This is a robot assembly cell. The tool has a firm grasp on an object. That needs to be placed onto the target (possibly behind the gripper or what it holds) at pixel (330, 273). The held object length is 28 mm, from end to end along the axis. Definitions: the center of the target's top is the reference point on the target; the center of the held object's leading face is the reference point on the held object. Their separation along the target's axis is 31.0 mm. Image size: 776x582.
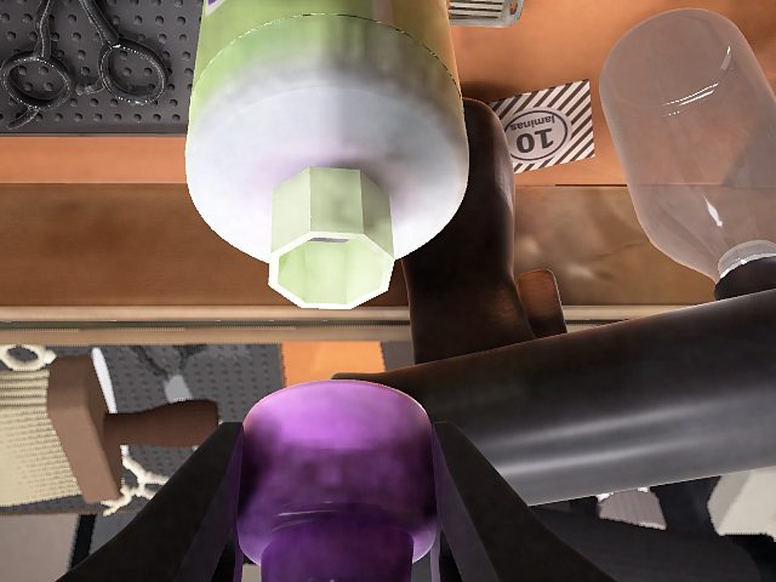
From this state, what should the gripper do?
Shift the object 2.8 mm farther from the camera. Then push it straight on.
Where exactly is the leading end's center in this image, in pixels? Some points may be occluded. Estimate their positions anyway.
(337,426)
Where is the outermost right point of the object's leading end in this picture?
(430,424)
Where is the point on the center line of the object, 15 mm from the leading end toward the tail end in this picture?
(337,524)
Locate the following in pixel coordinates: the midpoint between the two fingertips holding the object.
(338,455)
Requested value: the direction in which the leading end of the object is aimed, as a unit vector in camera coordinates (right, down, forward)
[-0.04, -0.78, 0.62]
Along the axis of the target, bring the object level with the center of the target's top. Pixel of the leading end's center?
(333,262)
